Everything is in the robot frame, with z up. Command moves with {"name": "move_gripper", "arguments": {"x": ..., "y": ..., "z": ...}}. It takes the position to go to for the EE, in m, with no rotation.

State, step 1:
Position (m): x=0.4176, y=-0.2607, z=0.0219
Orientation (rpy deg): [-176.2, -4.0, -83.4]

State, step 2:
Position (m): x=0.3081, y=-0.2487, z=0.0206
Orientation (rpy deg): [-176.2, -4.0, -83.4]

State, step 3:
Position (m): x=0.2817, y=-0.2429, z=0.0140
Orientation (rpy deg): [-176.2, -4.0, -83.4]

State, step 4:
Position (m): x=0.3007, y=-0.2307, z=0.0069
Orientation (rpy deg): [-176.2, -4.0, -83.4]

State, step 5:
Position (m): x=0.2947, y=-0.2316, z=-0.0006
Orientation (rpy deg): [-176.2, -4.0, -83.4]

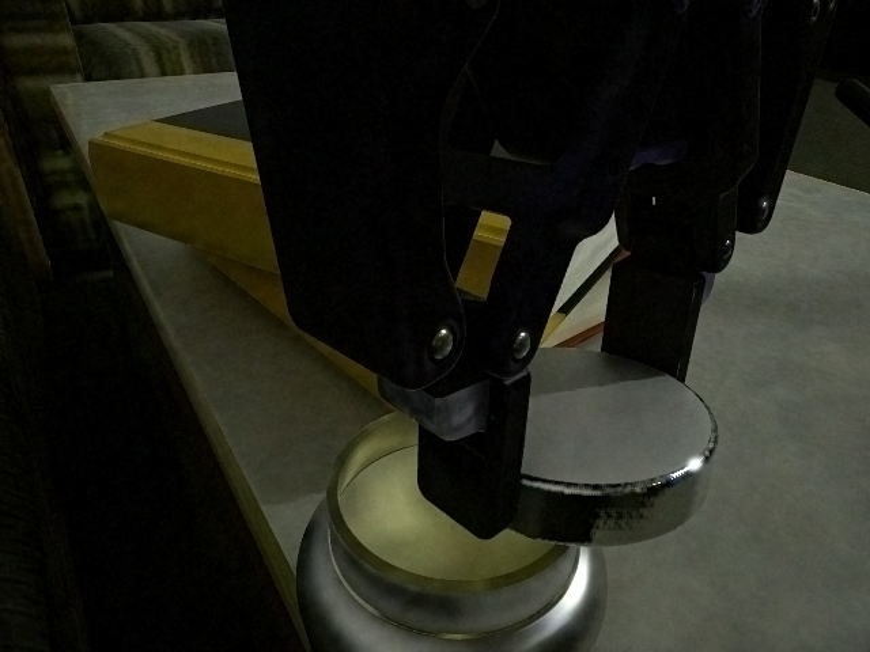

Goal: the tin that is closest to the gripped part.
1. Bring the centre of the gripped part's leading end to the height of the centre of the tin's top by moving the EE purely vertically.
{"name": "move_gripper", "arguments": {"x": 0.2947, "y": -0.2316, "z": -0.0062}}
